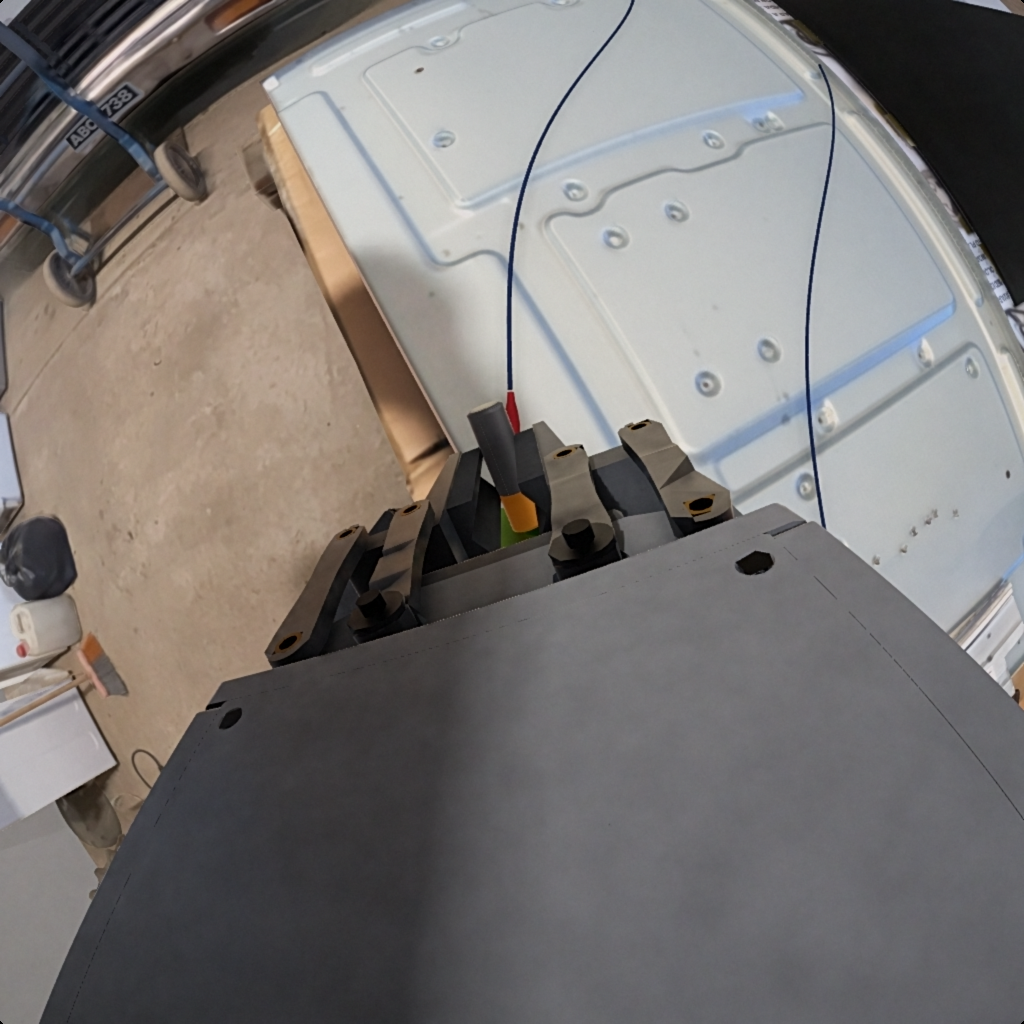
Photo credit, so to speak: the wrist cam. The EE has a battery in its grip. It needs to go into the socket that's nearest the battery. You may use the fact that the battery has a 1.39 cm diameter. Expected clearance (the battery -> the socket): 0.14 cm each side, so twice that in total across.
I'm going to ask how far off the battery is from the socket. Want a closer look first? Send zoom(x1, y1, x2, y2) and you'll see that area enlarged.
zoom(440, 390, 650, 600)
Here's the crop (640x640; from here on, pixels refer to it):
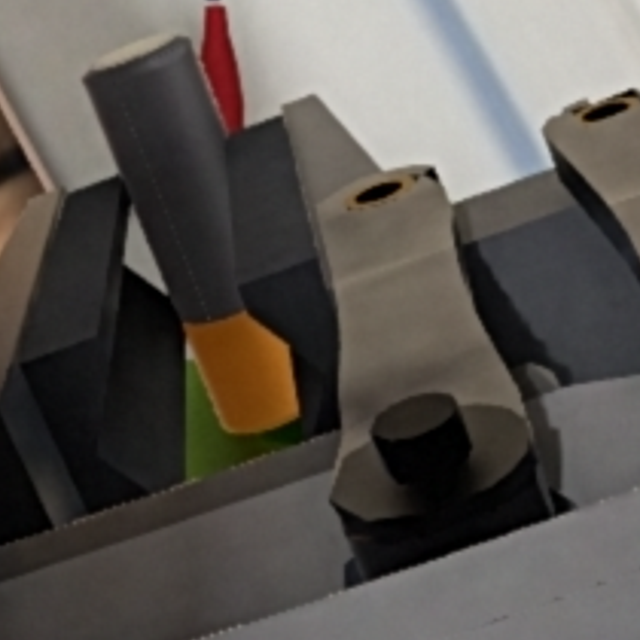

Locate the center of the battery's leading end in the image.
[277, 417]

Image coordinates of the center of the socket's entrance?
[310, 403]

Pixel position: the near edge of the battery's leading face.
[283, 435]

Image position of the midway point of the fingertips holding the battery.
[204, 236]

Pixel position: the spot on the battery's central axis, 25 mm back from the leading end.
[208, 242]

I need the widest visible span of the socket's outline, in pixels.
130

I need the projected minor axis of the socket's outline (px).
70

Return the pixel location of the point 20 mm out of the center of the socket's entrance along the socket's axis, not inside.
[267, 273]

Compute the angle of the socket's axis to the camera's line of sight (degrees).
58

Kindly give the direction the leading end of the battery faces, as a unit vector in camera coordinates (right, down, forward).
[0.35, 0.87, 0.36]

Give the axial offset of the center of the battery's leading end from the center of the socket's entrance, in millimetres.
1.1

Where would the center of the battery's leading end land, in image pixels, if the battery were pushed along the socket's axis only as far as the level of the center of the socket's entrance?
[279, 423]

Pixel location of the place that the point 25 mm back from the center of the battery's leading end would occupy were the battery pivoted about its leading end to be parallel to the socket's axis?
[220, 250]

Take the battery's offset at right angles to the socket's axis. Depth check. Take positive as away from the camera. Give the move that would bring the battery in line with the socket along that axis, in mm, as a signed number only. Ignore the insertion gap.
+2.2

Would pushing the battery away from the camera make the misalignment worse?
No

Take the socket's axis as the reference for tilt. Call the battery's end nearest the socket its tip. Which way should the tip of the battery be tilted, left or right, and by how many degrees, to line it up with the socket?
Left, 3 degrees

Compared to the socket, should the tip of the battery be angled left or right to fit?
Left.

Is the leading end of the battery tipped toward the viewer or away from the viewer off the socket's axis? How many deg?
9° toward

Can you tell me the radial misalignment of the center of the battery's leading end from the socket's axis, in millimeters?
5.0
